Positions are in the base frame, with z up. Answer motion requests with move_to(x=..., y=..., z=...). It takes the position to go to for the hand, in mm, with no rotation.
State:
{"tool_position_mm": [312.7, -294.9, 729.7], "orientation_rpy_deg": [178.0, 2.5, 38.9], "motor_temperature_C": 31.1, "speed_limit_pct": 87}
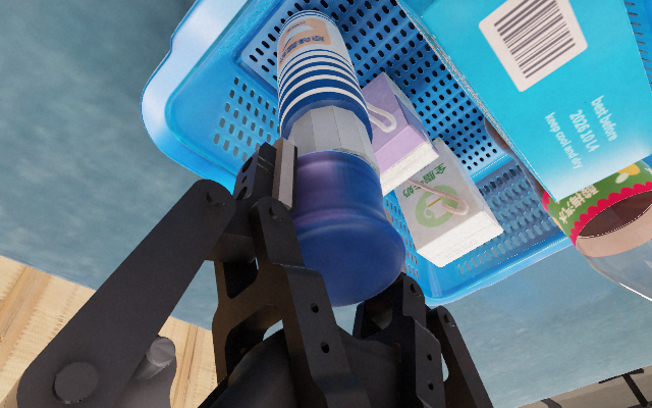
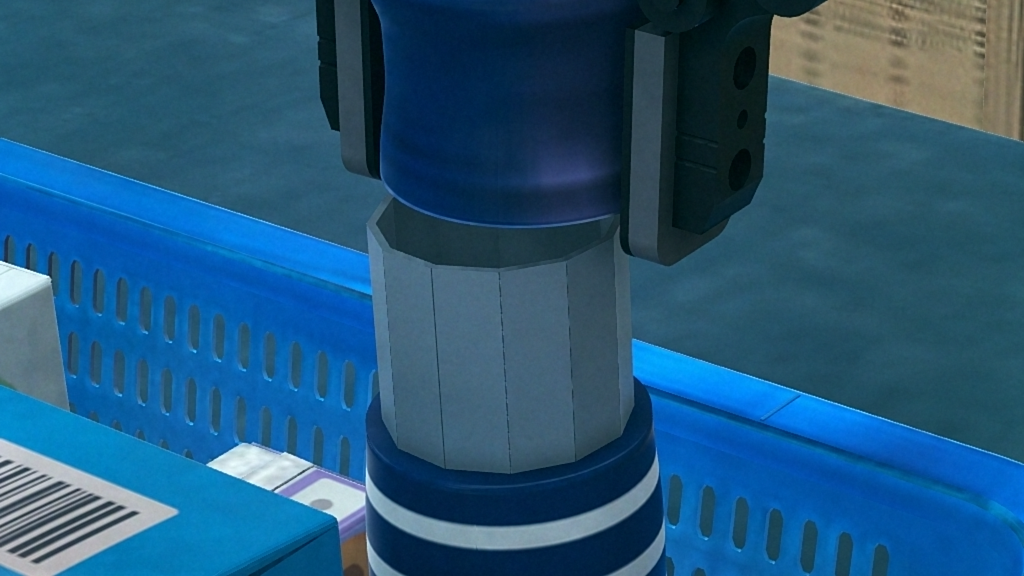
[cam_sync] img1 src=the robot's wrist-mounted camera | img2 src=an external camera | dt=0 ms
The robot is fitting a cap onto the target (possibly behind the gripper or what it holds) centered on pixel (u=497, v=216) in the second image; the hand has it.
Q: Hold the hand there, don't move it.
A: move_to(x=312.7, y=-294.9, z=729.7)
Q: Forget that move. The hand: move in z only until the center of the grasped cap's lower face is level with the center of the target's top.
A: move_to(x=312.7, y=-294.9, z=720.0)
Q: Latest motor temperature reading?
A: 31.1 C
